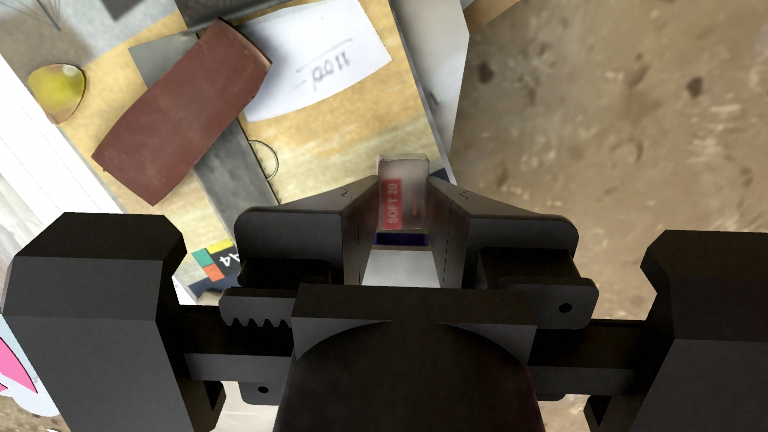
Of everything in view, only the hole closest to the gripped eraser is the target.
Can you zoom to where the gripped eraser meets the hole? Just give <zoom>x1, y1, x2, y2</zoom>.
<zoom>320, 140, 460, 280</zoom>
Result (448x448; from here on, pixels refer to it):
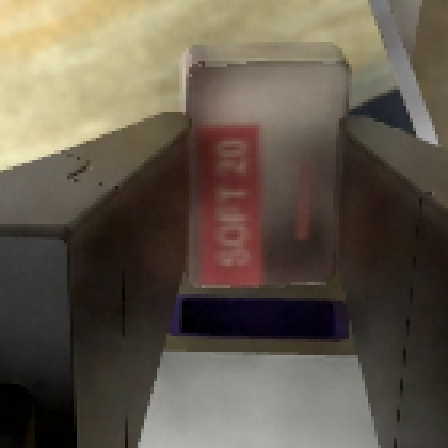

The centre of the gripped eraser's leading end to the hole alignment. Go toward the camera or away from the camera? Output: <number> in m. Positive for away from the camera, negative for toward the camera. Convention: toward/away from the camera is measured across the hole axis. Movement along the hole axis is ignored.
+0.0001

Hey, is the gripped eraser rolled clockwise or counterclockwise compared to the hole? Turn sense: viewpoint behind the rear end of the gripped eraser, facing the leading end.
Counterclockwise

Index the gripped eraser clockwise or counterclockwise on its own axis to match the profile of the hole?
Clockwise

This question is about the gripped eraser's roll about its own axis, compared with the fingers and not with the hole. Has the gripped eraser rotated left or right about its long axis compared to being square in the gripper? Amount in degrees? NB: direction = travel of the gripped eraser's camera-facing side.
Right, 7°

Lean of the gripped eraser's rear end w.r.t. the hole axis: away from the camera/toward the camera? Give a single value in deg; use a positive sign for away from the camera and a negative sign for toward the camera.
+5

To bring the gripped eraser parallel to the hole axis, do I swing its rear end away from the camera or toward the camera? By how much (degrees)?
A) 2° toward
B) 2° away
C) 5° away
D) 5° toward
D

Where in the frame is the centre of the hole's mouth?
[257, 317]

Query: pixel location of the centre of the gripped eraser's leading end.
[258, 275]

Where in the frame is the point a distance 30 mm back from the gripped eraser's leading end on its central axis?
[265, 63]

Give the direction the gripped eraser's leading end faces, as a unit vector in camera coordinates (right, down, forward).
[-0.02, 0.90, 0.44]

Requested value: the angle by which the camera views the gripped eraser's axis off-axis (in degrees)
63°

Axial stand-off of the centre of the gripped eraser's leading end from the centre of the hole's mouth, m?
0.0069 m

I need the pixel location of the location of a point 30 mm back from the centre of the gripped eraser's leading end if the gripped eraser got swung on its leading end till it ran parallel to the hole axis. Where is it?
[266, 71]

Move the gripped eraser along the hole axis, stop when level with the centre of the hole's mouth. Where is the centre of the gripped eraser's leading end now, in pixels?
[256, 317]
